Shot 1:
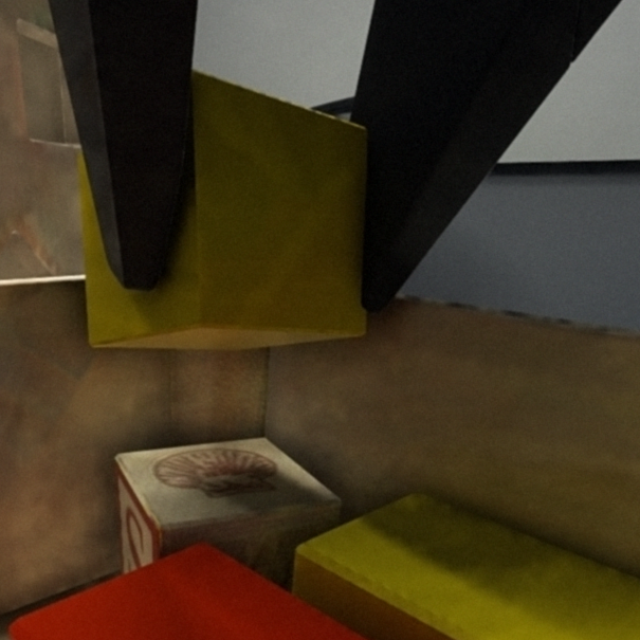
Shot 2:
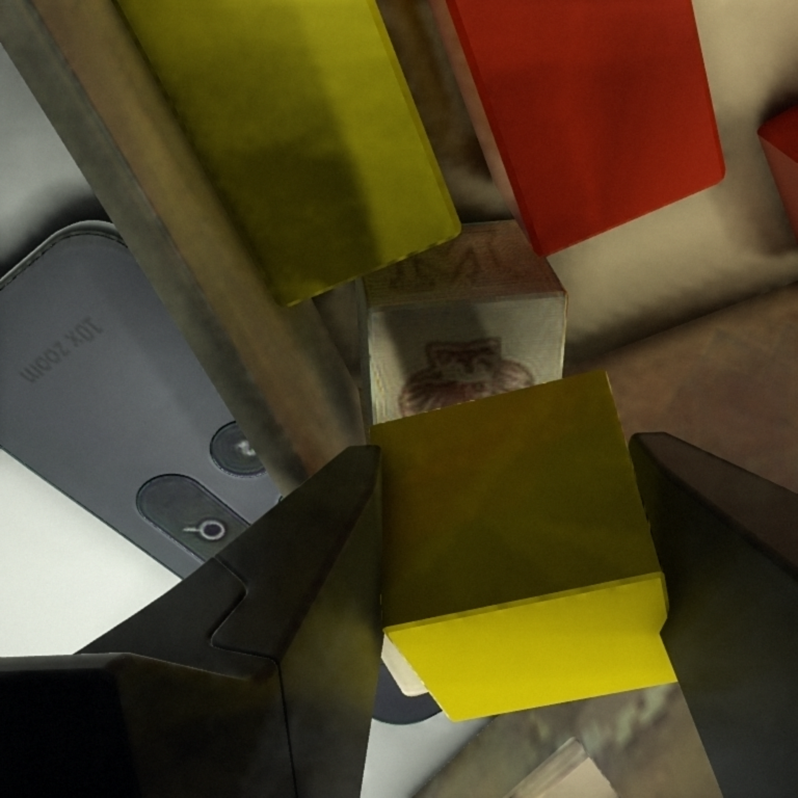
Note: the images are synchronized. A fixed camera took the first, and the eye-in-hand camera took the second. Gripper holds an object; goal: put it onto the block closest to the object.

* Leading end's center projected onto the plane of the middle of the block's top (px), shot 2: [475, 370]
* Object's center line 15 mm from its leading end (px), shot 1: [220, 232]
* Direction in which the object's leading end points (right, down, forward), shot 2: [-0.07, -0.77, 0.63]
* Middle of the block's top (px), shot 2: [468, 385]
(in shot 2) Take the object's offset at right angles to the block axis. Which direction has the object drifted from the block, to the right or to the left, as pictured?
It has drifted to the right.
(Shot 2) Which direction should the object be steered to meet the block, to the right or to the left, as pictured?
It should be steered to the left.
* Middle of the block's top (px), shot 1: [220, 474]
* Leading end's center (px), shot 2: [507, 461]
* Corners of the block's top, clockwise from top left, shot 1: [112, 453], [266, 435], [345, 499], [157, 528]
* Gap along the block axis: 22 mm
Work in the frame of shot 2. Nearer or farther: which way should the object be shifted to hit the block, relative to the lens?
Farther
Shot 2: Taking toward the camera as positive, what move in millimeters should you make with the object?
-2 mm
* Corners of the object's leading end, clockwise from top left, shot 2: [367, 423], [604, 365], [630, 493], [430, 537]
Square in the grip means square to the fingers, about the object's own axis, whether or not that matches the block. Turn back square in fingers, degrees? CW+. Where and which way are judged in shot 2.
+14°
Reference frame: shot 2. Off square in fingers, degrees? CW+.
-14°
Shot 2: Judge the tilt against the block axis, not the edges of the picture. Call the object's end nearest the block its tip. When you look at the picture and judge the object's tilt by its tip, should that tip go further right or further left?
The tip should go further left.
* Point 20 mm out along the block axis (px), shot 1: [223, 352]
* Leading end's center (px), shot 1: [223, 341]
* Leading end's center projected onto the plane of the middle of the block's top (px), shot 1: [220, 481]
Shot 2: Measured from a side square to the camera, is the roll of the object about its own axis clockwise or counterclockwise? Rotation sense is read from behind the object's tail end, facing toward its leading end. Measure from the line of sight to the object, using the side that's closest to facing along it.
Counterclockwise
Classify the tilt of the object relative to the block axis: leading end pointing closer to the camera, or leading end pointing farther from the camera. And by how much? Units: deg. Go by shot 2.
15° closer
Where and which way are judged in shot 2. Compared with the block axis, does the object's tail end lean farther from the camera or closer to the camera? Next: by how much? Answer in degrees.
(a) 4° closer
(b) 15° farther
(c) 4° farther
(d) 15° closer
b
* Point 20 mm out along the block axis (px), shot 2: [495, 467]
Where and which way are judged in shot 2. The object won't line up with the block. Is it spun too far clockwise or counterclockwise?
It's spun 17° too far counterclockwise.
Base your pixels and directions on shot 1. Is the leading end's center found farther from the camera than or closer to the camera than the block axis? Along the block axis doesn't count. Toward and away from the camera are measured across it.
Closer
